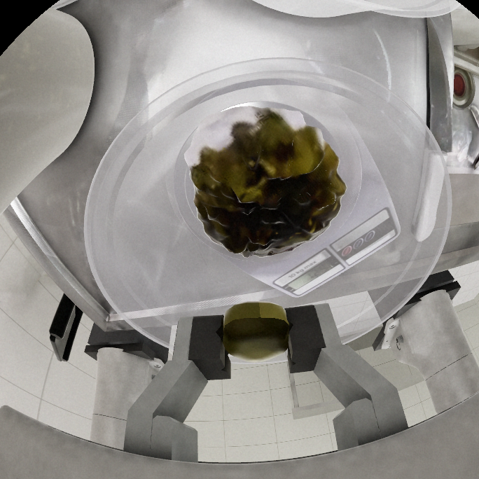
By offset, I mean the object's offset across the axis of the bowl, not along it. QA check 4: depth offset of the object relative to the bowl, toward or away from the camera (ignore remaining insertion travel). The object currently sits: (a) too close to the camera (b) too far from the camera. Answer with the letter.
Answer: a

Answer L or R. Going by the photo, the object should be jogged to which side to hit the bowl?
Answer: R

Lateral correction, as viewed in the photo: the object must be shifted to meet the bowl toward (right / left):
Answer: Right
